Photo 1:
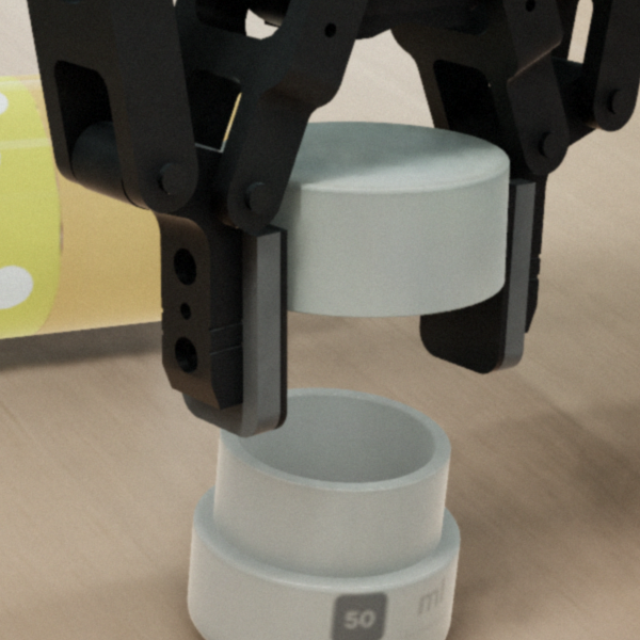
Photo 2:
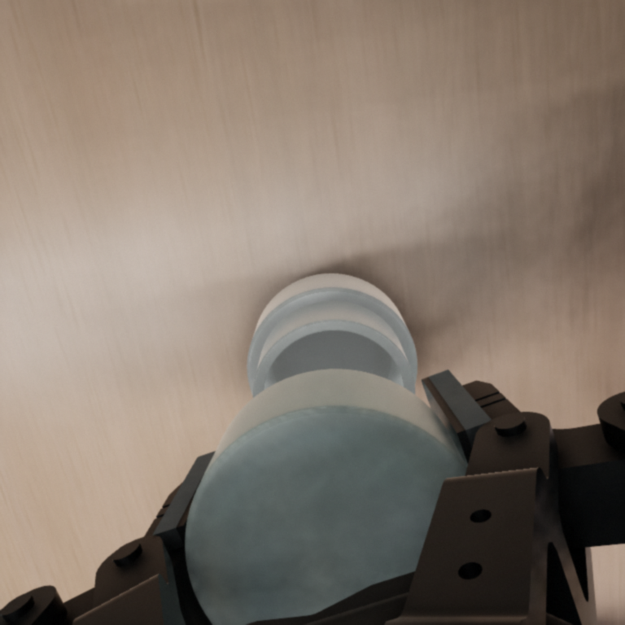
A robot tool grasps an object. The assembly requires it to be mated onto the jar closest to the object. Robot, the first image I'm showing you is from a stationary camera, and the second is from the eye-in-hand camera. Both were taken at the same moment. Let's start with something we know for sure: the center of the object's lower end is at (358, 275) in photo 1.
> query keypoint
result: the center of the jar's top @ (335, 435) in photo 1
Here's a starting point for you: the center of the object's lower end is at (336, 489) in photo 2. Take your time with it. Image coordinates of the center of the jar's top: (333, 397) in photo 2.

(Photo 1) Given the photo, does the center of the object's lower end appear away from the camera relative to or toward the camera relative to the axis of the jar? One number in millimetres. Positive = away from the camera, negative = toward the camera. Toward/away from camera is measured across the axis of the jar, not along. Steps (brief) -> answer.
Photo 1: leading end at (358, 275), jar at (335, 435)
Photo 2: leading end at (336, 489), jar at (333, 397)
Let g be the gap along the axis, d the offset away from photo 1's camera, and s the offset to the right in photo 1
s ≈ 1.4 mm
In photo 1 it looks 29.5 mm out along the axis: 0.9 g + 0.43 d = 29.5
In photo 2 it looks 19.4 mm out along the axis: 0.43 g - 0.81 d + 0.4 s = 19.4
Solving: g = 35.0 mm, d = -4.7 mm
Answer: -4.7
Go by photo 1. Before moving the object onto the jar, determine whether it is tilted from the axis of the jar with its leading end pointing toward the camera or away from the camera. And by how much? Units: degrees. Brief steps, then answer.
Leading end at (358, 275)
20 mm back along its center line: (361, 168)
If it were straight, that would be at (368, 172)
The difference has a component of 3.6 px away from the camera
At about 1.83 px/mm, that's 3.6 / 1.83 = 2.0 mm
Its tail end leans asin(2.0 / 20) = 6° that way, so its leading end points toward the camera
Answer: 6° toward
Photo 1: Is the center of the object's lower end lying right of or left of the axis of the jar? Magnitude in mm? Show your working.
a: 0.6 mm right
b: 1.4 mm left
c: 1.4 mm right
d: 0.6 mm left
Leading end at (358, 275), jar at (335, 435)
Gap along the axis ≈ 35.0 mm
Pushed straight on, it lands at (341, 447)
Its miss has a component of 7.2 px right
Scale that way ≈ 5.29 px/mm
Offset = 7.2 / 5.29 = 1.4 mm
Answer: c
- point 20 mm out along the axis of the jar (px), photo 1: (345, 339)
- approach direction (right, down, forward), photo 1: [-0.09, 0.93, 0.36]
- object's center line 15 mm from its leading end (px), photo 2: (336, 529)
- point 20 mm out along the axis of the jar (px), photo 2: (336, 434)
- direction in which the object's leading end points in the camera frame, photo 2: [0.03, -0.18, 0.98]
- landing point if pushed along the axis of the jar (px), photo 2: (331, 413)
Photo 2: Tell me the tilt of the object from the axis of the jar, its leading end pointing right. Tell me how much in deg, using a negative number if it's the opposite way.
1
